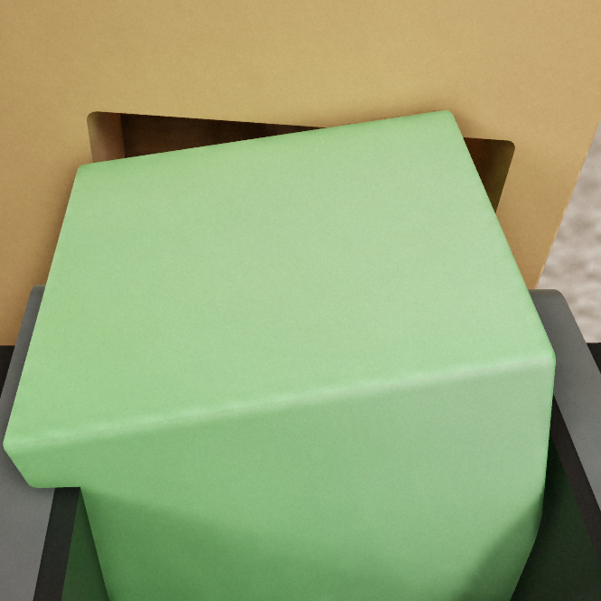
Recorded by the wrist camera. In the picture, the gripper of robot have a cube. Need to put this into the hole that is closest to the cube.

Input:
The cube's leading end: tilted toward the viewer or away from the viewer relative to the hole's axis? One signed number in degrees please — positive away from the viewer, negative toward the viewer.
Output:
4.4
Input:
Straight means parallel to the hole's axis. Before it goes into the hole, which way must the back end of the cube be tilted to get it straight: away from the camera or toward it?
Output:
The back end must be tilted 4.4° away from the camera.
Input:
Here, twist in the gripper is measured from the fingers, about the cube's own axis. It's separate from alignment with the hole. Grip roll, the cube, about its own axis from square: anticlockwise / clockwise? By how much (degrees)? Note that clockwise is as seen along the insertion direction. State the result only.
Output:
Anticlockwise, 11.9°
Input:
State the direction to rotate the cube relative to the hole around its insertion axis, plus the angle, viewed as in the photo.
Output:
clockwise, 13.4°
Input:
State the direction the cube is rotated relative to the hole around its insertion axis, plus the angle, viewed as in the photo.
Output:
counterclockwise, 13.4°
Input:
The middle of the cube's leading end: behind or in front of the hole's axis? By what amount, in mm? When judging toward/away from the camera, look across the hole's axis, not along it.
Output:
In front, 2.3 mm
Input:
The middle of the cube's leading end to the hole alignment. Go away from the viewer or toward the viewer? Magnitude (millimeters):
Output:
Away, 2.3 mm
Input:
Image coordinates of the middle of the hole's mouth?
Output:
(299, 290)
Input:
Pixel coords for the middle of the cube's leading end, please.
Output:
(298, 285)
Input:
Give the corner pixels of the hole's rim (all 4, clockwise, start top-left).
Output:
(85, 110), (517, 141), (437, 406), (129, 407)
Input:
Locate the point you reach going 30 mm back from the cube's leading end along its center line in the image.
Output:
(318, 497)
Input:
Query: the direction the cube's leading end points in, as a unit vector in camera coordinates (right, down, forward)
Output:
[-0.14, -0.71, 0.69]
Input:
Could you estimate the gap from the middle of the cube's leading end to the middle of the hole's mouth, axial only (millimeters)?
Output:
1.7 mm
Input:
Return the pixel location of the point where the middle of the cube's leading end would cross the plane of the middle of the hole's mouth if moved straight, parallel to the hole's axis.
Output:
(297, 275)
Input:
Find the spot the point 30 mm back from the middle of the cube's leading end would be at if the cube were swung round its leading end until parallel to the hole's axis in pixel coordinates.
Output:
(318, 513)
